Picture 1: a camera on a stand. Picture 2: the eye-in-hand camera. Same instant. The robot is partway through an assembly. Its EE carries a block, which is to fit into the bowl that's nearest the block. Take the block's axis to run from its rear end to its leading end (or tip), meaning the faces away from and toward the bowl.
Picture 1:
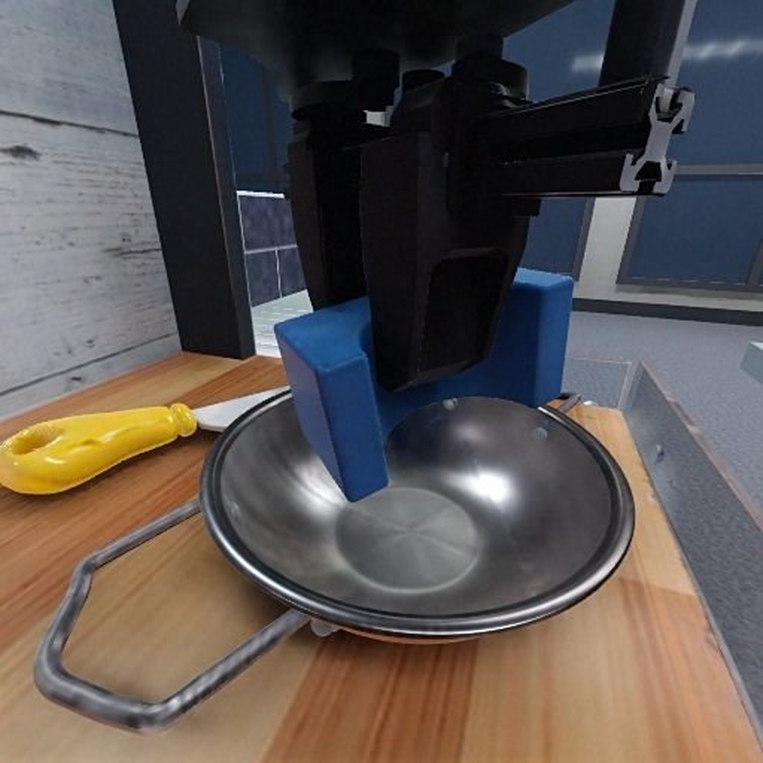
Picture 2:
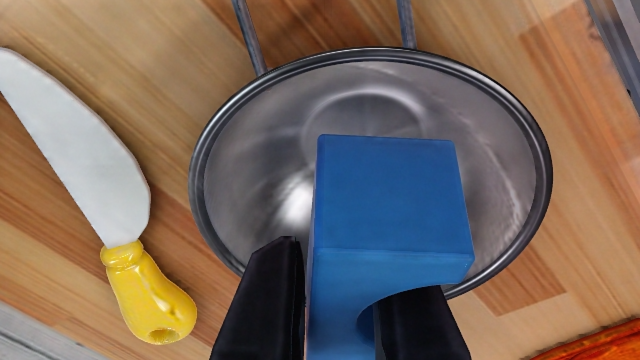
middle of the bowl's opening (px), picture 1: (412, 442)
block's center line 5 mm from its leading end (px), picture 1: (430, 399)
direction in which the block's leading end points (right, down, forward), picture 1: [0.14, 0.86, 0.49]
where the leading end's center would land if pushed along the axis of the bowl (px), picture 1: (430, 436)
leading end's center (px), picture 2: (370, 211)
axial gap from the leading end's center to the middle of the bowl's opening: 6.1 mm
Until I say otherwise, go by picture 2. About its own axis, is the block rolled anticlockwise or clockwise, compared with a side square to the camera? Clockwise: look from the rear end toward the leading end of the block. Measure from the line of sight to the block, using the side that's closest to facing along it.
clockwise
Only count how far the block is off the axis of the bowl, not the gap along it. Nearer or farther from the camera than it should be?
nearer
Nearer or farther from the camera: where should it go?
farther
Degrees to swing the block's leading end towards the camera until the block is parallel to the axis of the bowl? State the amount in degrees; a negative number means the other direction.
-10
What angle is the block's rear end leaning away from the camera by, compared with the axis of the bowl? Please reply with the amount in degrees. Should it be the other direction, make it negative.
10
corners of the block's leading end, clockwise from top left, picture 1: (301, 432), (482, 358), (565, 398), (350, 507)
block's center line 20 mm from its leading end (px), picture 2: (373, 282)
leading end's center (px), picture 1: (431, 415)
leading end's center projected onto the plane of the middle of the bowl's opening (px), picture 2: (369, 195)
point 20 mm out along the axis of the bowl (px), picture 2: (370, 268)
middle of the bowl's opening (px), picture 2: (367, 210)
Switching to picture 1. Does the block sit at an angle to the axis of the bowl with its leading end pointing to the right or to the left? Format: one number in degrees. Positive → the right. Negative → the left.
8
